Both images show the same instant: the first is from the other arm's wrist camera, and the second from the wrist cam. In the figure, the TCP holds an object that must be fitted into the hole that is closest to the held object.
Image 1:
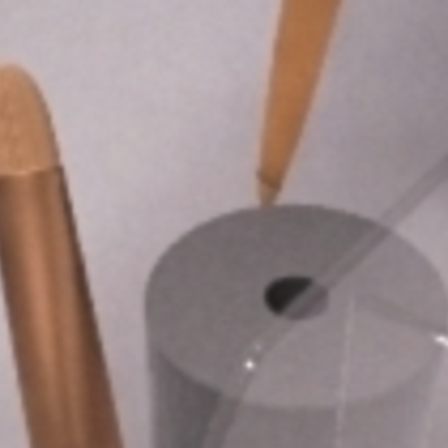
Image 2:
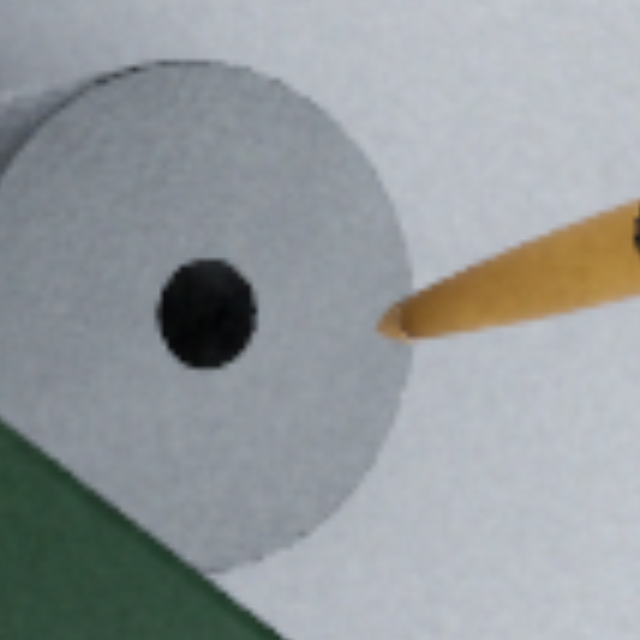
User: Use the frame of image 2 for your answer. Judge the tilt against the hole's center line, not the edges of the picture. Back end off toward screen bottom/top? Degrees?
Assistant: Toward screen top, 8°
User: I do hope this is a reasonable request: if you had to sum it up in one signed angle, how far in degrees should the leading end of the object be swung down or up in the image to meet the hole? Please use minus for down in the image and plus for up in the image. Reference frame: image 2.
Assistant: +8°
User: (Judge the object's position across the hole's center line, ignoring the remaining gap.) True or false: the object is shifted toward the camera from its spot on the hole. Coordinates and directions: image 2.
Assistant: False
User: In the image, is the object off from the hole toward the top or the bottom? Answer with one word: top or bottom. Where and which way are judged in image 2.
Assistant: bottom
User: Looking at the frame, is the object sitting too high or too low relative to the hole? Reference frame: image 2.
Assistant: Too low
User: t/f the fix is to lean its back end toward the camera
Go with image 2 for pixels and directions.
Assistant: false
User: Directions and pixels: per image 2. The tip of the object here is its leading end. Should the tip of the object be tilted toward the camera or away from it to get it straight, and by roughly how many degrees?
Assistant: Toward the camera, 3°
